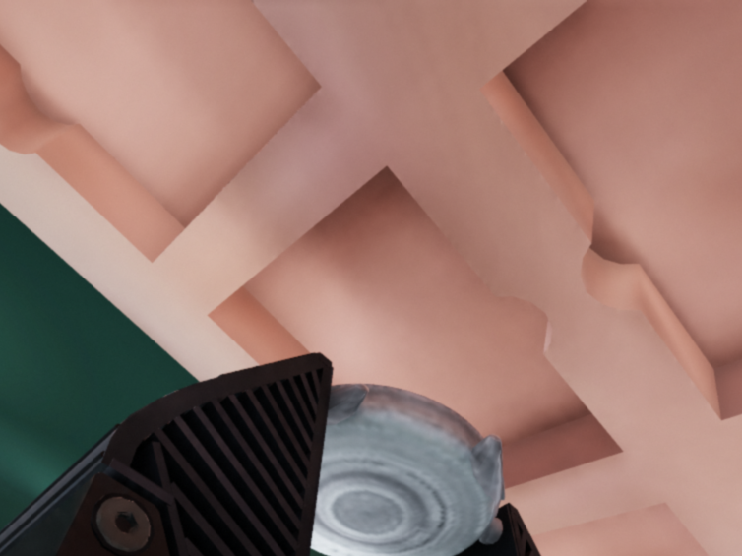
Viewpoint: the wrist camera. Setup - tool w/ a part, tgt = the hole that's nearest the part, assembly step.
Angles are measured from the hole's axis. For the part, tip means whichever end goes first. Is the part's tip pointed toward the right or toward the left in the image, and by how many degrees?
Toward the left, 7.4°

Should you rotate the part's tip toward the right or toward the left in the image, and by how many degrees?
Toward the right, 7.4°

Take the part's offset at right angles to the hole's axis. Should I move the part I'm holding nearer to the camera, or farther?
I should move it farther.

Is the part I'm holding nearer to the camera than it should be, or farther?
It's nearer than it should be.
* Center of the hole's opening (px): (407, 377)
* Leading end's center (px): (375, 464)
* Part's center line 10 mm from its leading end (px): (367, 511)
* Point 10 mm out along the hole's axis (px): (397, 407)
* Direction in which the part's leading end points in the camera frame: [0.16, -0.68, 0.72]
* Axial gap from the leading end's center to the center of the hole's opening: 37.4 mm
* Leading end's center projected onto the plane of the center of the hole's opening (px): (421, 335)
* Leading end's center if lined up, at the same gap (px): (362, 506)
